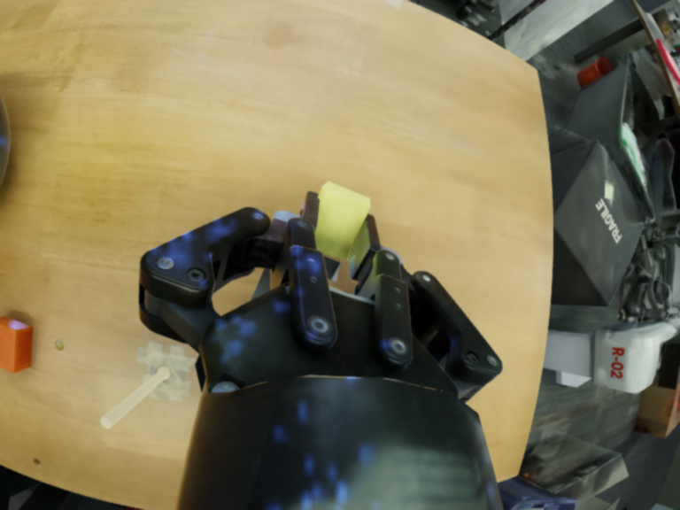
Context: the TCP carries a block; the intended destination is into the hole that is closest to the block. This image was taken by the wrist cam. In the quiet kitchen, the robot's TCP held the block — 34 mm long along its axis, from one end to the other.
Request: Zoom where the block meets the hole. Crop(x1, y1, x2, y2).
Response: crop(250, 160, 380, 290)
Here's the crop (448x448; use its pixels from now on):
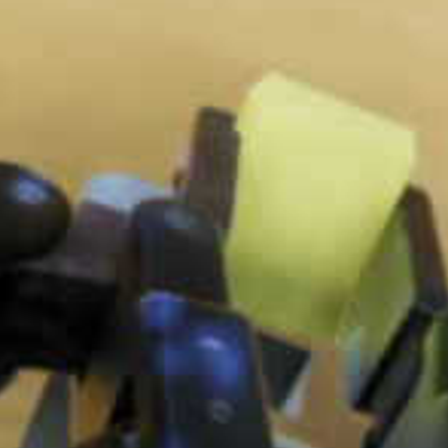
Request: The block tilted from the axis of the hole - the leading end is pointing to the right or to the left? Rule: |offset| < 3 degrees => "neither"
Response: right
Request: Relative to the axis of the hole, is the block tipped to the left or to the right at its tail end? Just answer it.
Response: left
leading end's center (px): (259,294)
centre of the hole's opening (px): (228,350)
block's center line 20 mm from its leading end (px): (305,187)
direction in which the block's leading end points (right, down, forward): [-0.39, 0.87, 0.32]
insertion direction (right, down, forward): [-0.45, 0.83, 0.33]
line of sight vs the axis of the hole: 68 degrees
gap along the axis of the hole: 11.0 mm
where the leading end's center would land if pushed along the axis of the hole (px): (232,348)
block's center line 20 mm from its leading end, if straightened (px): (312,191)
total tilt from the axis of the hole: 4 degrees
